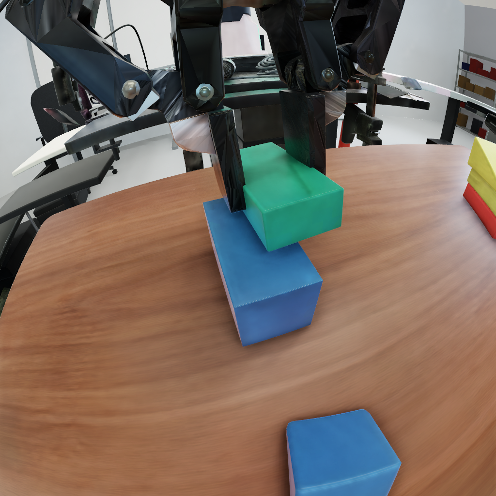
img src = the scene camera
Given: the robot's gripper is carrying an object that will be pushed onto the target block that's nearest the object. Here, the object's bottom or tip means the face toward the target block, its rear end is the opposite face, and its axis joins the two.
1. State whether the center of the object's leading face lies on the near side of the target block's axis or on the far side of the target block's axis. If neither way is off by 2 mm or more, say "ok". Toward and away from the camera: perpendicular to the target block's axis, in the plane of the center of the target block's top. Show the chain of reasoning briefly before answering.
Bottom at (272, 199), target block at (251, 233)
Gap along the axis ≈ 4.2 mm
Pushed straight on, it lands at (272, 207)
Its miss has a component of 24.7 px to the far side
Scale that way ≈ 1.5 px/mm
Offset = 24.7 / 1.5 = 16.5 mm
So: far side
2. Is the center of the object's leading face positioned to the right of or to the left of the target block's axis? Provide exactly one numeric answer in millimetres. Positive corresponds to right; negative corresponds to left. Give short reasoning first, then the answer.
Bottom at (272, 199), target block at (251, 233)
Gap along the axis ≈ 4.2 mm
Pushed straight on, it lands at (272, 207)
Its miss has a component of 22.3 px right
Scale that way ≈ 2.49 px/mm
Offset = 22.3 / 2.49 = 9.0 mm
So: +9.0
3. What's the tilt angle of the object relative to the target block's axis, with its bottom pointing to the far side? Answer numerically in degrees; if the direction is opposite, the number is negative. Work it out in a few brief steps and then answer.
Bottom at (272, 199)
10 mm back along its center line: (269, 177)
If it were straight, that would be at (271, 178)
The difference has a component of 0.5 px to the far side
At about 1.15 px/mm, that's 0.5 / 1.15 = 0.4 mm
Its rear end leans asin(0.4 / 10) = 2° that way, so its bottom points to the near side
So: -2
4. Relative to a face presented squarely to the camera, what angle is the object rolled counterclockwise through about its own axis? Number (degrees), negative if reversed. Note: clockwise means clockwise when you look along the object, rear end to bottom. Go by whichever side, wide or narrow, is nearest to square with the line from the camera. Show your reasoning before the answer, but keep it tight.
Across its bottom, its midline runs from (240, 208) to (302, 190)
Square to the camera, that would run from (239, 203) to (305, 195)
So it's rolled about 19° counterclockwise
So: +19
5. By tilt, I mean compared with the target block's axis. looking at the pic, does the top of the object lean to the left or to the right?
left
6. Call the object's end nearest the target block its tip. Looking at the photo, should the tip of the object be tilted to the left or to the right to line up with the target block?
To the left.
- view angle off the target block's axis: 50 degrees
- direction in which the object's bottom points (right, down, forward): [0.16, 0.75, 0.65]
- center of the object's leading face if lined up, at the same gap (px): (250, 224)
